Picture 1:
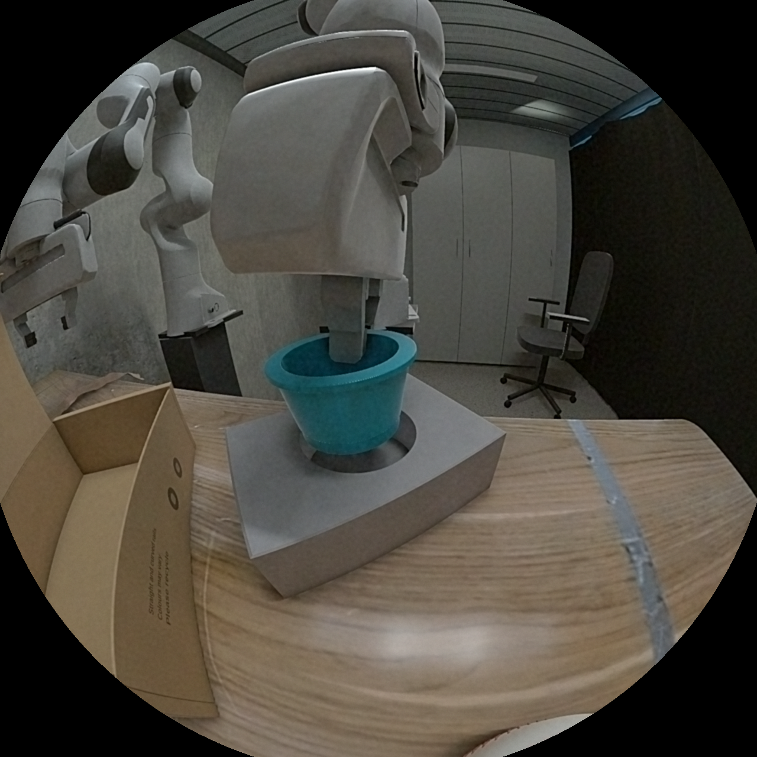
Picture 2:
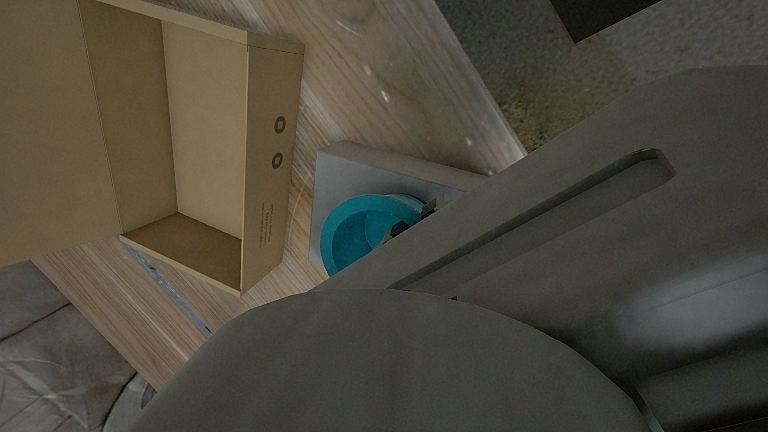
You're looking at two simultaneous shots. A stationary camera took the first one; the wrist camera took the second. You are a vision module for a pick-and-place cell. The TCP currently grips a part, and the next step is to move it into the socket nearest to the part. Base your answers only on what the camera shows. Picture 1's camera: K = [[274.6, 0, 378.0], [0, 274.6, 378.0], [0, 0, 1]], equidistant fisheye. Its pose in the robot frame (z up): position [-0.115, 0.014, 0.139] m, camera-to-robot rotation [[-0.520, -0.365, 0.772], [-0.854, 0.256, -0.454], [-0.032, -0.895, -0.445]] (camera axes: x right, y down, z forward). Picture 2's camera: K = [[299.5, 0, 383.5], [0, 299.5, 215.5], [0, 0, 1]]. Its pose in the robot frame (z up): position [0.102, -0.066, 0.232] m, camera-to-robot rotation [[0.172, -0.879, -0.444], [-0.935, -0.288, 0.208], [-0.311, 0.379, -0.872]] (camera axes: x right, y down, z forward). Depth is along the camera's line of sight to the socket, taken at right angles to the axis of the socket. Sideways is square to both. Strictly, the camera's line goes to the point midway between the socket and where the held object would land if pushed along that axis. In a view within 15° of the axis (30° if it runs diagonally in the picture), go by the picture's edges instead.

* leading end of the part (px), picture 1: (350, 422)
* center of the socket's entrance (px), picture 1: (357, 431)
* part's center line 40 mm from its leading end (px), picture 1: (339, 355)
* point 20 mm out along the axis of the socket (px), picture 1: (354, 400)
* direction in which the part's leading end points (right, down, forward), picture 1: [0.09, 0.90, 0.43]
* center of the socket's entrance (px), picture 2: (400, 236)
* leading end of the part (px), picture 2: (399, 231)
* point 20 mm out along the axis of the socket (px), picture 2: (392, 249)
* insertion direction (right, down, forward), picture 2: [0.31, -0.38, 0.87]
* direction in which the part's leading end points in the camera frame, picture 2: [0.34, -0.33, 0.88]
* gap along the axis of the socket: 3.2 mm
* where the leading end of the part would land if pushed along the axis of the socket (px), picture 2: (400, 229)
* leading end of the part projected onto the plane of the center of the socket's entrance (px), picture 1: (351, 427)
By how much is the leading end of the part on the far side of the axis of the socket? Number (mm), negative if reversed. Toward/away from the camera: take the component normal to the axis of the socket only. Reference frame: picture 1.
4.2
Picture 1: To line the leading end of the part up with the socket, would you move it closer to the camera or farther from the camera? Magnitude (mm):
closer, 4.2 mm
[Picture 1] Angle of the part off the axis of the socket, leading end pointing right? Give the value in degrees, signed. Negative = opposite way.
3
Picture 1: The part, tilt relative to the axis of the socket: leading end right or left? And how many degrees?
right, 3°
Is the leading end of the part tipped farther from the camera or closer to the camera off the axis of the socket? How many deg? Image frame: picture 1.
closer, 1°
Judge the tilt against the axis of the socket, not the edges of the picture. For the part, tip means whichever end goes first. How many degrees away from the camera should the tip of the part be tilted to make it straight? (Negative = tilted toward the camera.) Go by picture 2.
-2°
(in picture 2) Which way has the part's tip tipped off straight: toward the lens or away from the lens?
Away from the lens, by 2°.
